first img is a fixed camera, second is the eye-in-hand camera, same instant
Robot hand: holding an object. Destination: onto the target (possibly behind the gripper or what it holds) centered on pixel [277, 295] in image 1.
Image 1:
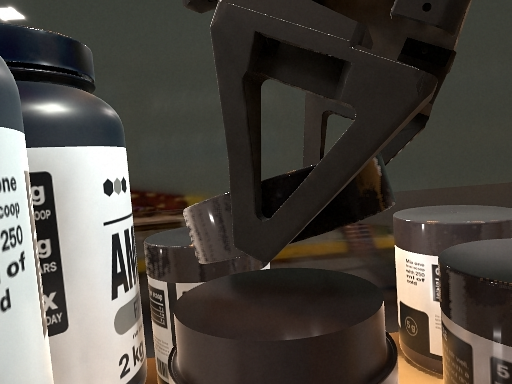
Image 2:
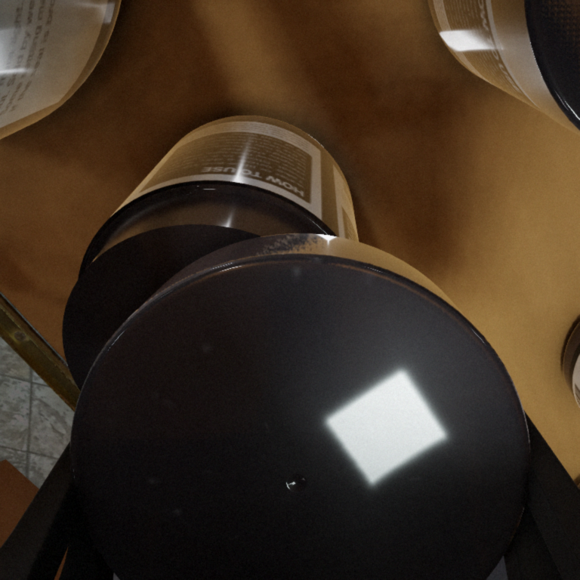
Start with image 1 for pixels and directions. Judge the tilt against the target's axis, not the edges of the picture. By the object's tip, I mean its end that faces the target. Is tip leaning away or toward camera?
toward

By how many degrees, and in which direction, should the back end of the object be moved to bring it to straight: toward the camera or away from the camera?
6°, toward the camera

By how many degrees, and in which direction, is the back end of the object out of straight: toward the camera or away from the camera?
6°, away from the camera

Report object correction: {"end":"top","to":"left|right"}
{"end":"top","to":"right"}

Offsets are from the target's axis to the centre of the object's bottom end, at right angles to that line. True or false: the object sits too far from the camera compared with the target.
True

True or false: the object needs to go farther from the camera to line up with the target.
False

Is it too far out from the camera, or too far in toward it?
Too far out from the camera, 23 mm.

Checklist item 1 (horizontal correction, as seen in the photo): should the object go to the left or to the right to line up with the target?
Left

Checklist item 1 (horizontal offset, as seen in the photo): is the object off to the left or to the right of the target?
Right

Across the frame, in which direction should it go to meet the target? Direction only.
left
